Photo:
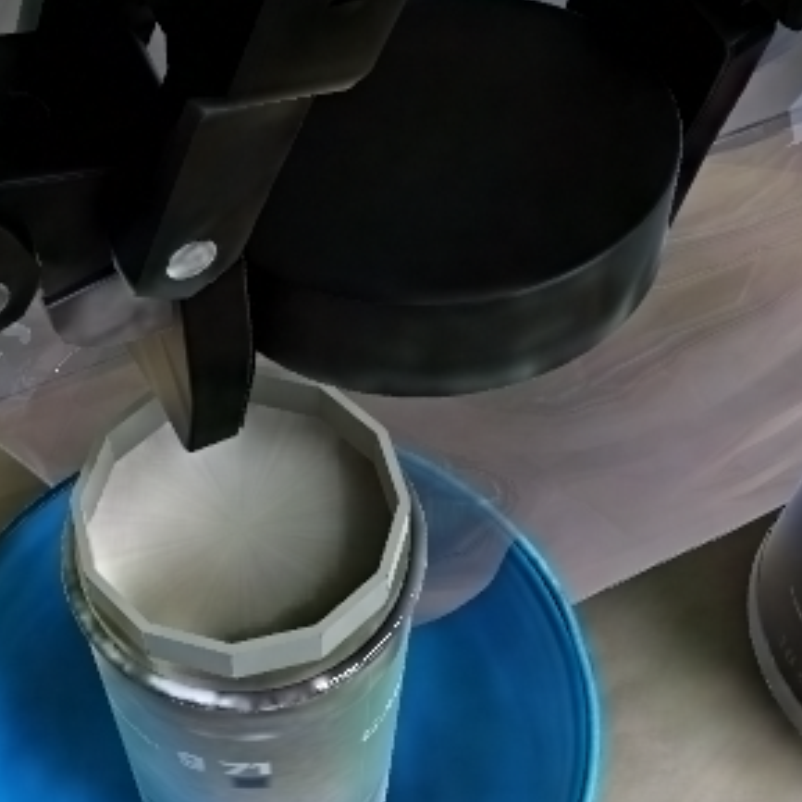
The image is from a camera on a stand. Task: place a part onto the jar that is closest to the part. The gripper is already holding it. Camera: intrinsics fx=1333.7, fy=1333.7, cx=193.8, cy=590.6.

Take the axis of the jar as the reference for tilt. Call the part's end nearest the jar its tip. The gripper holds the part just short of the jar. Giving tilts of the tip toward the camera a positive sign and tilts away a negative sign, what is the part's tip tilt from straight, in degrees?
+5.9°
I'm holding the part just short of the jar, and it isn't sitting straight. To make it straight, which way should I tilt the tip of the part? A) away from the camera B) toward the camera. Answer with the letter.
A
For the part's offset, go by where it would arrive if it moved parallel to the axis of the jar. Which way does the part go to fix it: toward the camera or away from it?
Toward the camera, 12.9 mm.
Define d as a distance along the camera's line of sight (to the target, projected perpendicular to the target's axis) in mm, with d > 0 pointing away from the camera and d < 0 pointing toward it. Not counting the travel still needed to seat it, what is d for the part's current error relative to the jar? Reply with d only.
12.9
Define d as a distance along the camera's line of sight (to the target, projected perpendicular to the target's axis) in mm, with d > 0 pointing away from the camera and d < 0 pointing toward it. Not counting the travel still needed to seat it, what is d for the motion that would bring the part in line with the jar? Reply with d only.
-12.9
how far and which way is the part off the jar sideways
21.7 mm right
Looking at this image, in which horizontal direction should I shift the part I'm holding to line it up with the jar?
To the left.
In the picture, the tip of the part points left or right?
right
